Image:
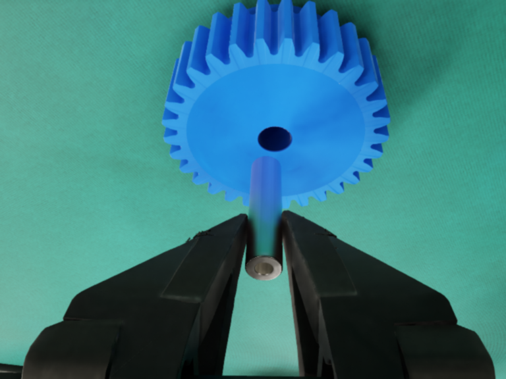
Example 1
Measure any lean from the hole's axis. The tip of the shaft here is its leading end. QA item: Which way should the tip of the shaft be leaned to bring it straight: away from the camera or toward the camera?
The tip should be leaned 9° toward the camera.
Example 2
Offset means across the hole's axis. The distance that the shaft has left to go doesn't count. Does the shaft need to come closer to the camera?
No.
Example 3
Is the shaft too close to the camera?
Yes.
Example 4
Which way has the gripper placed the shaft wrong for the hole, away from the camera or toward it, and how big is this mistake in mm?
Toward the camera, 2 mm.
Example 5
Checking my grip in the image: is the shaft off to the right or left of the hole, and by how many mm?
Left, 3 mm
